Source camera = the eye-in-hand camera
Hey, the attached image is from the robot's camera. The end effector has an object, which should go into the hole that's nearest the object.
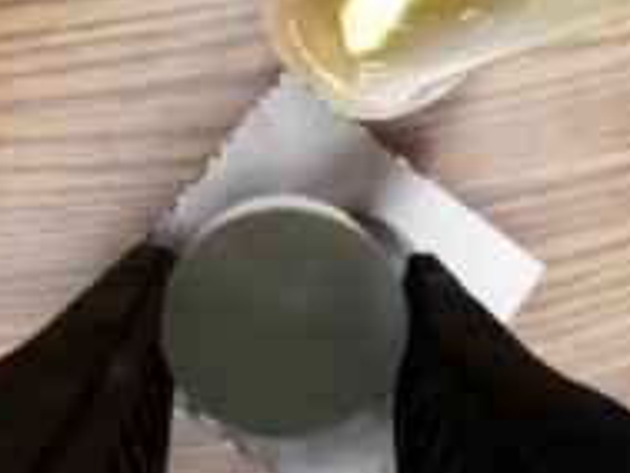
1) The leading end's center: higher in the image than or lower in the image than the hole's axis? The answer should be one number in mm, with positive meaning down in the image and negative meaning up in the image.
-3.1
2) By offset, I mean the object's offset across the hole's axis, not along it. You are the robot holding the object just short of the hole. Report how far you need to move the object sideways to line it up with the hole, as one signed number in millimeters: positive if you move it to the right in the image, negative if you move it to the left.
+6.8 mm
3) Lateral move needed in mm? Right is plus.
6.8 mm
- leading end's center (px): (282, 298)
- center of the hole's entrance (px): (324, 313)
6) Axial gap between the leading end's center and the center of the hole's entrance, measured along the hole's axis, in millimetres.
Hard to tell when looking along the axis: probably 0 to 11 mm. A side view would help.
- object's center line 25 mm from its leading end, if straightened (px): (287, 338)
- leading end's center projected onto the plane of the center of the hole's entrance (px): (282, 296)
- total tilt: 1.0 degrees
